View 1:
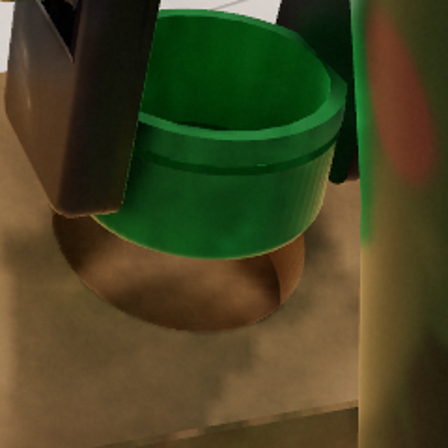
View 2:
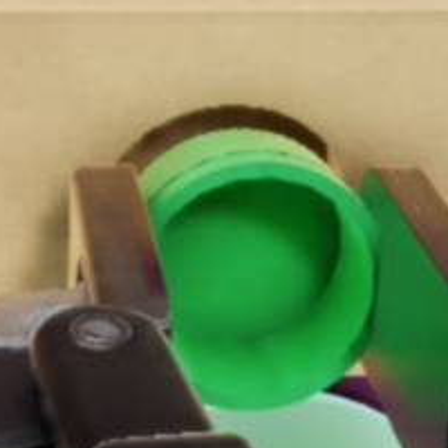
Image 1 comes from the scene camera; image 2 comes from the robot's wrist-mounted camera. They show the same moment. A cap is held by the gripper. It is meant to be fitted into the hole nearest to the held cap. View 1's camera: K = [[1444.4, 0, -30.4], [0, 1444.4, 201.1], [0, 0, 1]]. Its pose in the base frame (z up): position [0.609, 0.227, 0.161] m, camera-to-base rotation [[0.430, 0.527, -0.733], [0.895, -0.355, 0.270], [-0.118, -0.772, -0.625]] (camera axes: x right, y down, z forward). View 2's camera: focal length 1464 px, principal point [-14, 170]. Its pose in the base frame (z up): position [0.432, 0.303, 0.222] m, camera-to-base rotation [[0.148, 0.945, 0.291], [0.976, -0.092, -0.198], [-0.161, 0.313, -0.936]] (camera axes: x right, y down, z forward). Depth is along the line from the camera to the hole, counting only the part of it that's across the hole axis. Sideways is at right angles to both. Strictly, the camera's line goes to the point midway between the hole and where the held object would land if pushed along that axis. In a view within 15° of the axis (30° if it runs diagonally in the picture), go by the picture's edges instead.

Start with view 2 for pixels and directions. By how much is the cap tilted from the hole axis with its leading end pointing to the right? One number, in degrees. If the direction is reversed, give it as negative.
-4
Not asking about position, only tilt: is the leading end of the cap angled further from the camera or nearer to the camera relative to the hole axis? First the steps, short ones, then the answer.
If it were straight, the cap would be seen about 37° from end-on
It's seen about 22° from end-on
Its back end leans 37 - 22 = 15° nearer to the camera, so its leading end points further from the camera
=> further
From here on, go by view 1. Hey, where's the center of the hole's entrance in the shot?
[178, 225]
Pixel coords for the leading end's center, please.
[192, 193]
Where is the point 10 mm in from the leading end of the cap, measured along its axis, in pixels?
[203, 119]
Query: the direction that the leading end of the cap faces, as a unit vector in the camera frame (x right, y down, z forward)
[-0.04, 0.82, 0.56]
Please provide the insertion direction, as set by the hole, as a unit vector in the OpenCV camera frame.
[-0.13, 0.64, 0.76]
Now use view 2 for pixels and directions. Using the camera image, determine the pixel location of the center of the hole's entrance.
[221, 212]
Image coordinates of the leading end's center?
[230, 240]
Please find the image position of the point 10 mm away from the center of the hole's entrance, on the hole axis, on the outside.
[234, 260]
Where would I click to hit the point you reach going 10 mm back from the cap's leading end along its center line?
[245, 269]
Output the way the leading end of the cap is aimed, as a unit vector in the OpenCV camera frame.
[-0.02, -0.29, 0.96]
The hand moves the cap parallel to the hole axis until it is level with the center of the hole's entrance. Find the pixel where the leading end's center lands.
[222, 212]
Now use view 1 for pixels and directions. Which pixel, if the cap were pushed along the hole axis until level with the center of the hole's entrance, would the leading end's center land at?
[180, 225]
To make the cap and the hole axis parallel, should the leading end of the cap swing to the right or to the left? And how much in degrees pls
10° left
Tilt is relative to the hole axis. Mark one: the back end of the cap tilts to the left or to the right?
left
